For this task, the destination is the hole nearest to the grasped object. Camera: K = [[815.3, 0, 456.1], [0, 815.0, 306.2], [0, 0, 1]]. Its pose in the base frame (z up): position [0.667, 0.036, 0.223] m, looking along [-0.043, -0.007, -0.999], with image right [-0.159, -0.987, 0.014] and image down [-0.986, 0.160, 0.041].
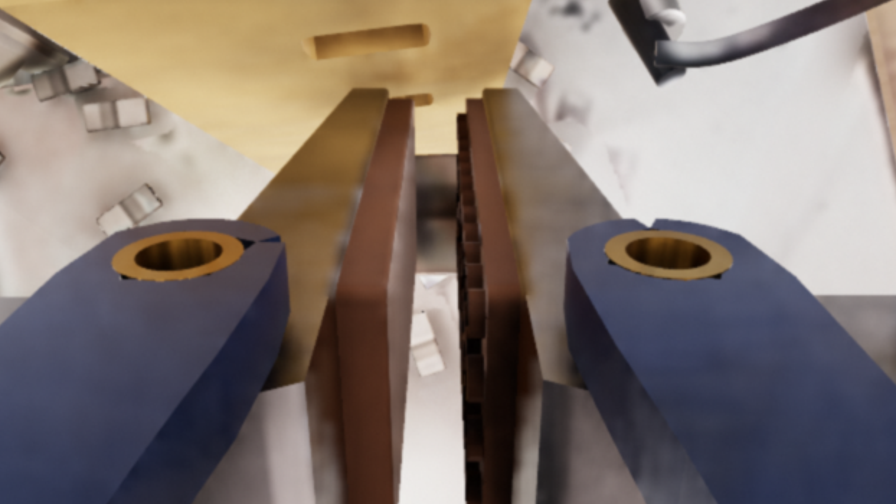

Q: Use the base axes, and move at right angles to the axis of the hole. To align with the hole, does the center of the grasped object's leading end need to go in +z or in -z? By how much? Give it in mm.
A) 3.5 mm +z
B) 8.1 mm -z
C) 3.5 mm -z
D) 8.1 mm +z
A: C

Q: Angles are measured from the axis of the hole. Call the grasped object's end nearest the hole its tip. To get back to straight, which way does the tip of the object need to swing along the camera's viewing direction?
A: Toward the camera

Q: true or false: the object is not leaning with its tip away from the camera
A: false

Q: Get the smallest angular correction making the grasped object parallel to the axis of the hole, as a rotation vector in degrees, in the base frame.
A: [0, -4, 6]

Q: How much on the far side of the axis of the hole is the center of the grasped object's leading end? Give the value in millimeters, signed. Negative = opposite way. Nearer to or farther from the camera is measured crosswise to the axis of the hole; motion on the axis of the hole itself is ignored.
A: -3.6

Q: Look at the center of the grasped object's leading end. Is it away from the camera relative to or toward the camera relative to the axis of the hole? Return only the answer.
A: Toward

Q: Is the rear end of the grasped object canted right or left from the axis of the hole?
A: Left

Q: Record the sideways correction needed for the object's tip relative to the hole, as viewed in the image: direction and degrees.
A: Left, 6.0°

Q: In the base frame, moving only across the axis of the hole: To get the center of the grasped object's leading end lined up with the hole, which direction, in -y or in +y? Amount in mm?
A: +y, 5.2 mm

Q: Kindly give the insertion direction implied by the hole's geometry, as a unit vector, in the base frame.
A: [1.00, -0.03, 0.00]

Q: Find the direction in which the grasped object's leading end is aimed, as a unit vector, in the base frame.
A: [0.99, -0.13, -0.08]

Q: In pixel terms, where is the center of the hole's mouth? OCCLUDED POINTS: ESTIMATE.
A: [387, 104]

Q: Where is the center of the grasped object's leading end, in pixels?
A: [433, 155]

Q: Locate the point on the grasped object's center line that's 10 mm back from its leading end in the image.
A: [435, 233]

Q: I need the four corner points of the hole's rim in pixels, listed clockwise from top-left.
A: [337, 104], [433, 92], [434, 104], [344, 116]

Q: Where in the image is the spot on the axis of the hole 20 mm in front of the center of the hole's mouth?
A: [407, 254]

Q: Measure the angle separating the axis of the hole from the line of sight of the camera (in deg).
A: 78.1°

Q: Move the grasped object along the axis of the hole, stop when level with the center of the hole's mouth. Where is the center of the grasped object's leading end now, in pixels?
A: [425, 93]
